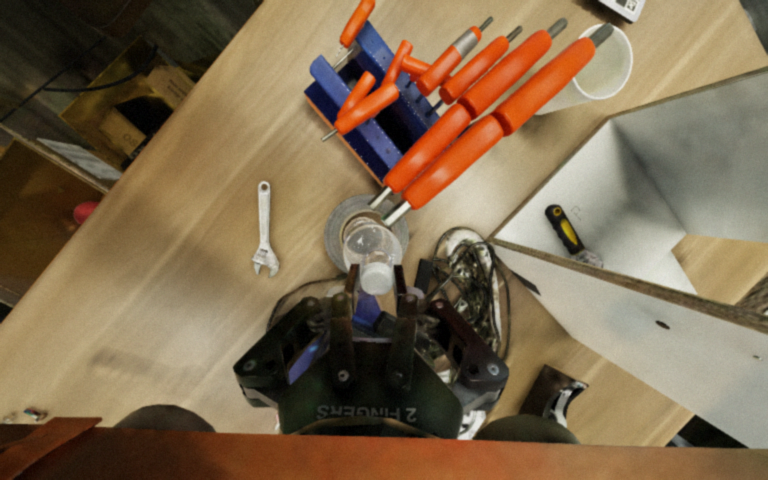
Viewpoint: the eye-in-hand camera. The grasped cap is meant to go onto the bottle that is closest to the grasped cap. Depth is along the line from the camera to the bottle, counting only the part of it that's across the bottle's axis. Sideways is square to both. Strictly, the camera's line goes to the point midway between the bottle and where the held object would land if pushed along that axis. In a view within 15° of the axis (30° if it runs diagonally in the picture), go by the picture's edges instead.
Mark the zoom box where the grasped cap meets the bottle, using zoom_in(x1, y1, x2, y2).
zoom_in(340, 210, 440, 310)
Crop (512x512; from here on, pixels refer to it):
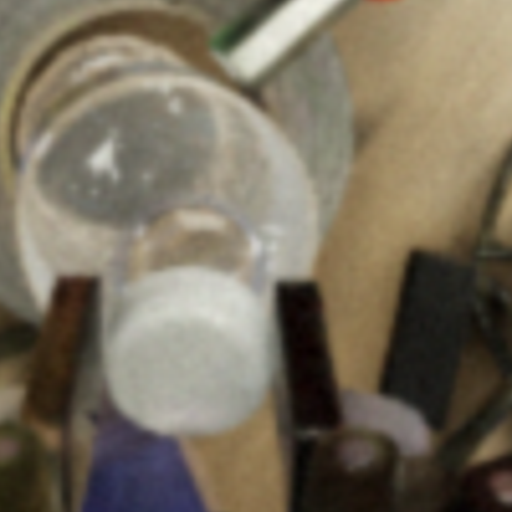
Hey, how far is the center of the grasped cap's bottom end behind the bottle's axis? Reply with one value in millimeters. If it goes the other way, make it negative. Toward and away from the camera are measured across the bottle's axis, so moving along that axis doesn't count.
0
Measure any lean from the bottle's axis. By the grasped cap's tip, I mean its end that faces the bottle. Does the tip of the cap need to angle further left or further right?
Further left
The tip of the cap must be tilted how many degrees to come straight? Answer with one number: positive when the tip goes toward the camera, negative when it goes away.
-20.2°
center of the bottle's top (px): (195, 276)
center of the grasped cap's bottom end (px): (188, 333)
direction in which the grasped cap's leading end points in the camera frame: [0.00, -0.56, 0.83]
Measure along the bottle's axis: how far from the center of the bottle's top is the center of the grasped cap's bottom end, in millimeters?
Hard to tell at this size: roughly 17 to 41 mm. A closer look would settle it.
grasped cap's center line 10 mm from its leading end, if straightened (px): (196, 352)
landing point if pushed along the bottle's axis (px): (171, 288)
